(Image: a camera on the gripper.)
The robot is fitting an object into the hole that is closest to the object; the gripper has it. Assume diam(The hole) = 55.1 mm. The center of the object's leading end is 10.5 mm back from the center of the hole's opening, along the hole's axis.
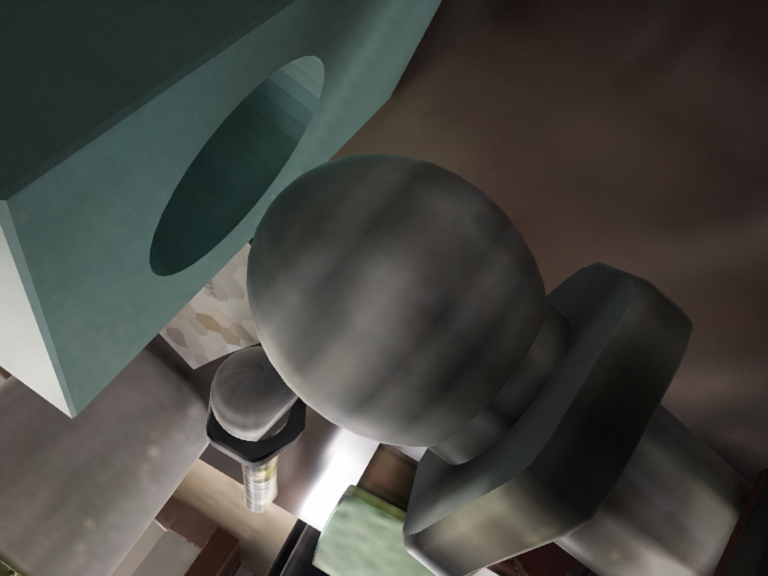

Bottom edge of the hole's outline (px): (163, 276)
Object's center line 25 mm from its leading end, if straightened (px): (376, 277)
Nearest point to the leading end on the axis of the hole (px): (283, 202)
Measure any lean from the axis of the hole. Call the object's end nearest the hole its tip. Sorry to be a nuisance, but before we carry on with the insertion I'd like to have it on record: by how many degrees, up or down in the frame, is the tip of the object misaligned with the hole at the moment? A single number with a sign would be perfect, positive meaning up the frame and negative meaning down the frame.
+2°
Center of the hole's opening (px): (243, 171)
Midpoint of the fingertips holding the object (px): (727, 536)
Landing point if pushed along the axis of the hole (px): (235, 169)
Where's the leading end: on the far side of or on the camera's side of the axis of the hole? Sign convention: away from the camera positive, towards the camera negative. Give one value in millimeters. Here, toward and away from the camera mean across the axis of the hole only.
-5.5
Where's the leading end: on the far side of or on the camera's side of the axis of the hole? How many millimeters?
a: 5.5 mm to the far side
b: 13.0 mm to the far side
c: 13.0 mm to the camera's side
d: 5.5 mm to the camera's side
d
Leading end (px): (277, 201)
